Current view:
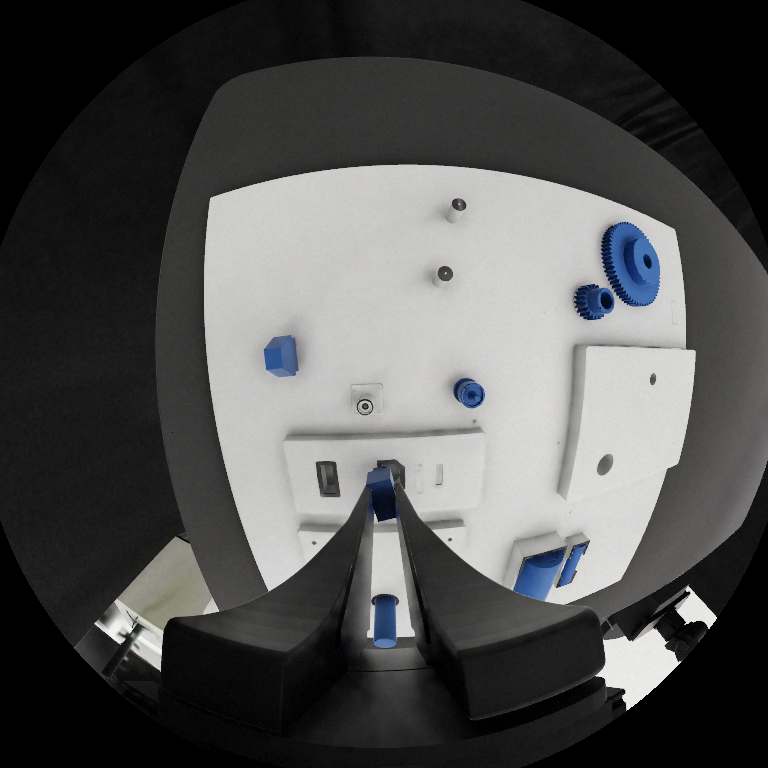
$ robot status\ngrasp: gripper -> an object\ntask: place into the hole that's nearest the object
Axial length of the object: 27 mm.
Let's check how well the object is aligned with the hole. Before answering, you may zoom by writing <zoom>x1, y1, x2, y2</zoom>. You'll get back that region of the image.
<zoom>330, 430, 430, 530</zoom>
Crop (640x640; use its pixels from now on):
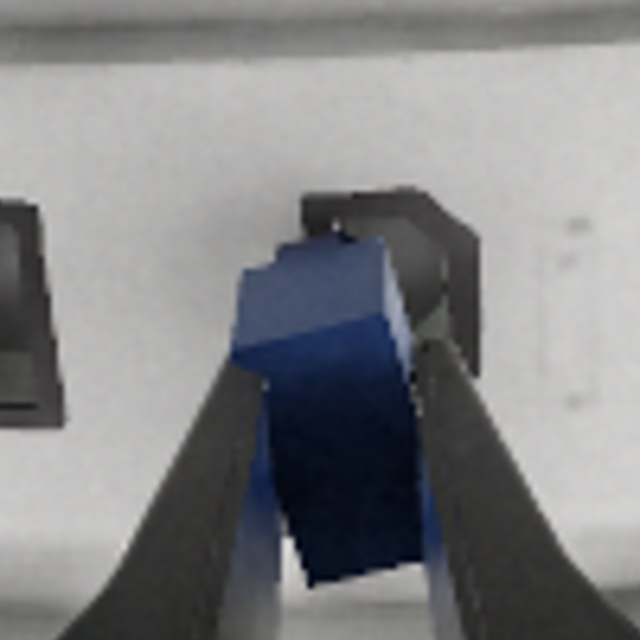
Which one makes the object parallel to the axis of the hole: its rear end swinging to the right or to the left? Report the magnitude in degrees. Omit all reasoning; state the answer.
1 degree left
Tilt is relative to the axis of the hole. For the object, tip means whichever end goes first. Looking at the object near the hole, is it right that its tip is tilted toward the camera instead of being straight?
No
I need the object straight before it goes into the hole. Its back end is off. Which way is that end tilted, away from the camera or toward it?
Toward the camera.
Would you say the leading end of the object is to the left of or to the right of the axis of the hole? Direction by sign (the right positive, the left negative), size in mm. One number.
-4.3
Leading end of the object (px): (344, 319)
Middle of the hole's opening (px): (393, 310)
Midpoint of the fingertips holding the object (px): (333, 368)
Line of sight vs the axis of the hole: 29 degrees
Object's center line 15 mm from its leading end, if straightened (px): (342, 408)
